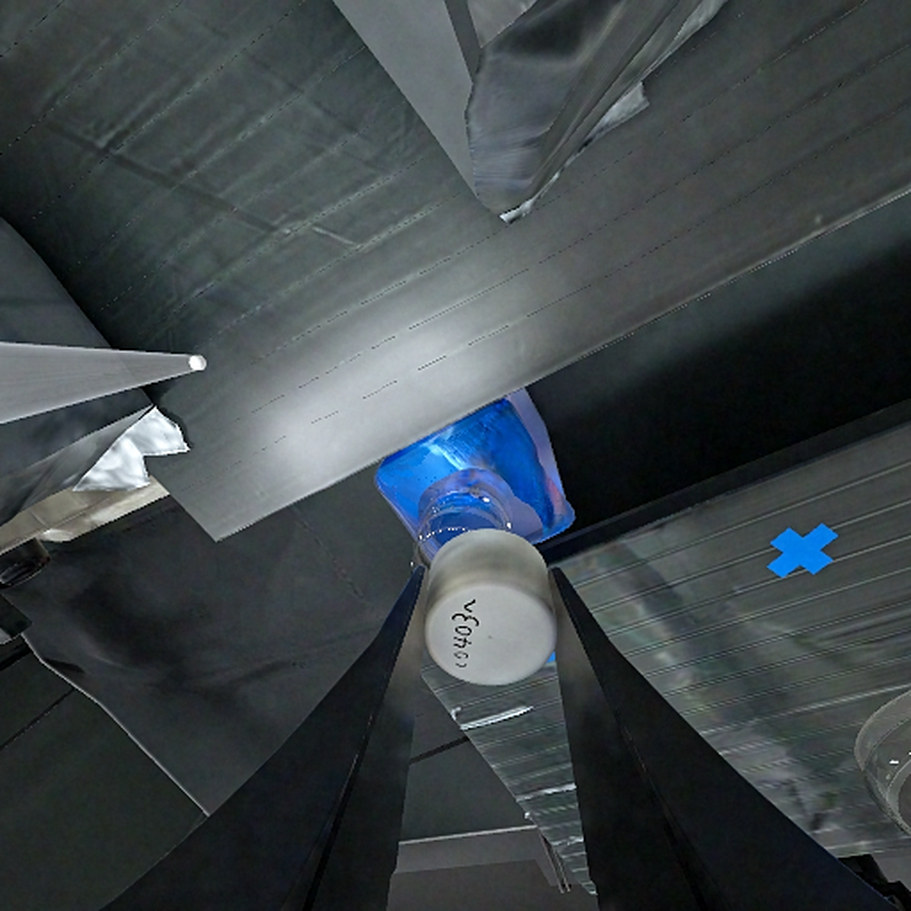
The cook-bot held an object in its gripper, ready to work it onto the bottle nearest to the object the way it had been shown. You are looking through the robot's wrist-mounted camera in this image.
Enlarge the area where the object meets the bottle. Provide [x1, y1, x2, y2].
[360, 440, 650, 730]
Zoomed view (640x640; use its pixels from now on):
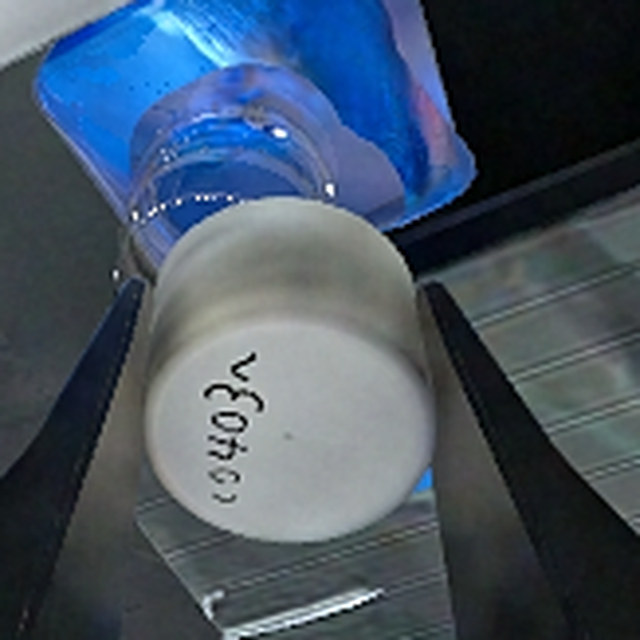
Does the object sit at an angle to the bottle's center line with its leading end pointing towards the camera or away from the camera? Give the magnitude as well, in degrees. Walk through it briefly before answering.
Leading end at (283, 311)
20 mm back along its center line: (287, 405)
If it were straight, that would be at (278, 408)
The difference has a component of 4.2 px towards the camera
At about 5.74 px/mm, that's 4.2 / 5.74 = 0.7 mm
Its rear end leans asin(0.7 / 20) = 2° that way, so its leading end points away from the camera
Answer: Away, 2 deg
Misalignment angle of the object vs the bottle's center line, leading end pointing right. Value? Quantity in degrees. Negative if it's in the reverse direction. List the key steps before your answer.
Leading end at (283, 311)
20 mm back along its center line: (287, 405)
If it were straight, that would be at (278, 408)
The difference has a component of 8.3 px right
At about 7.5 px/mm, that's 8.3 / 7.5 = 1.1 mm
Its rear end leans asin(1.1 / 20) = 3° that way, so its leading end points left
Answer: -3
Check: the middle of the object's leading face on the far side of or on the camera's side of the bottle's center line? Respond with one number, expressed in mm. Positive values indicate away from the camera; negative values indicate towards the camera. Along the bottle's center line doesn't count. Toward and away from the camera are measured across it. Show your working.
Leading end at (283, 311), bottle at (212, 280)
Gap along the axis ≈ 6.9 mm
Pushed straight on, it lands at (285, 282)
Its miss has a component of 7.4 px towards the camera
Scale that way ≈ 5.06 px/mm
Offset = 7.4 / 5.06 = 1.5 mm
Answer: -1.5
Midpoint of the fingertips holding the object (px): (275, 290)
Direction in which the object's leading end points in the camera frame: [0.05, -0.35, 0.94]
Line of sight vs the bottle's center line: 38 deg
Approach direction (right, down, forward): [0.11, -0.38, 0.92]
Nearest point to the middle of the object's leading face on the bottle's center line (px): (208, 308)
